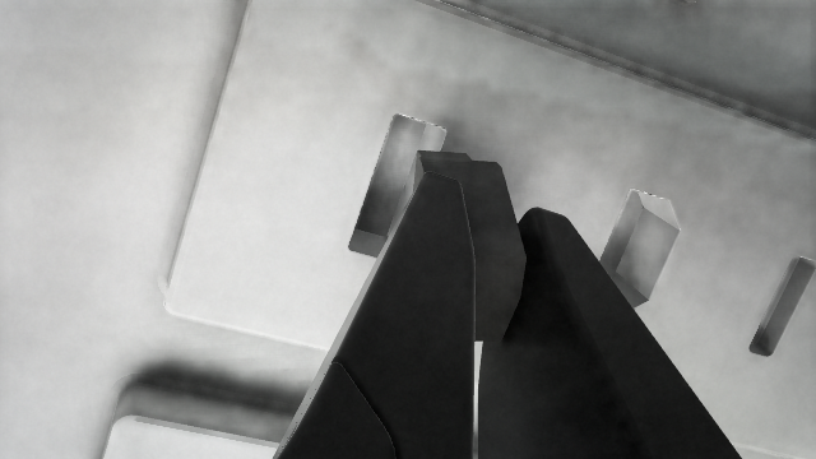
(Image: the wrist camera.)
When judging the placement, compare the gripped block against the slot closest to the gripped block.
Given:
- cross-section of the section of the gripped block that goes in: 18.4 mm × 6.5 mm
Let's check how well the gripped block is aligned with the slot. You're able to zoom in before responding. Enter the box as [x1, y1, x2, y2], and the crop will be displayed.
[330, 60, 630, 360]
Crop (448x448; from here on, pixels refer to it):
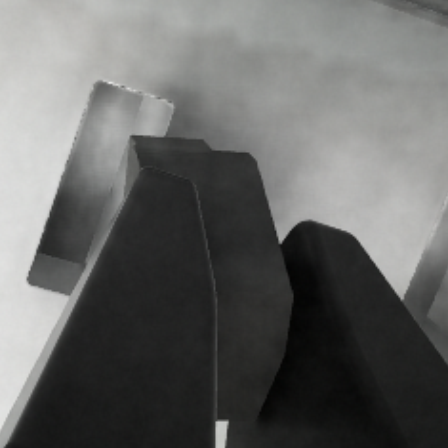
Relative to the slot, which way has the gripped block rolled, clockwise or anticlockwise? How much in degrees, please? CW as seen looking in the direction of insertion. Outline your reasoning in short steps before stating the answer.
Across its leading end, its midline runs from (119, 237) to (191, 240)
Matched to the slot, that would run from (121, 228) to (189, 248)
So it's rolled about 14° anticlockwise
So: anticlockwise, 14°
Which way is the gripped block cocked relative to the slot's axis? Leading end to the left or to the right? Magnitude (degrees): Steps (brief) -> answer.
Leading end at (155, 238)
20 mm back along its center line: (203, 324)
If it were straight, that would be at (215, 322)
The difference has a component of 11.5 px to the left
At about 13.29 px/mm, that's 11.5 / 13.29 = 0.9 mm
Its back end leans asin(0.9 / 20) = 3° that way, so its leading end points to the right
So: right, 3°
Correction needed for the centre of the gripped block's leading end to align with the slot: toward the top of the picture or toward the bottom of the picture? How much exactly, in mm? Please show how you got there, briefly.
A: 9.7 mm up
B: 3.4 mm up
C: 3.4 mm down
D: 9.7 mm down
Leading end at (155, 238), slot at (100, 195)
Gap along the axis ≈ 3.0 mm
Pushed straight in, it lands at (148, 228)
Its miss has a component of 36.3 px toward the bottom of the picture
Scale that way ≈ 10.67 px/mm
Offset = 36.3 / 10.67 = 3.4 mm
So: B
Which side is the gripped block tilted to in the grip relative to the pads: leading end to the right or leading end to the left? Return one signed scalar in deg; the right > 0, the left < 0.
0
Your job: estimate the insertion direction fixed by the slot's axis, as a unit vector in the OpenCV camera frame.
[-0.19, -0.32, 0.93]
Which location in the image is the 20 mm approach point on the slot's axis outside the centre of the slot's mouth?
(147, 269)
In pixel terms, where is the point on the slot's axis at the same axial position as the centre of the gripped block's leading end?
(106, 204)
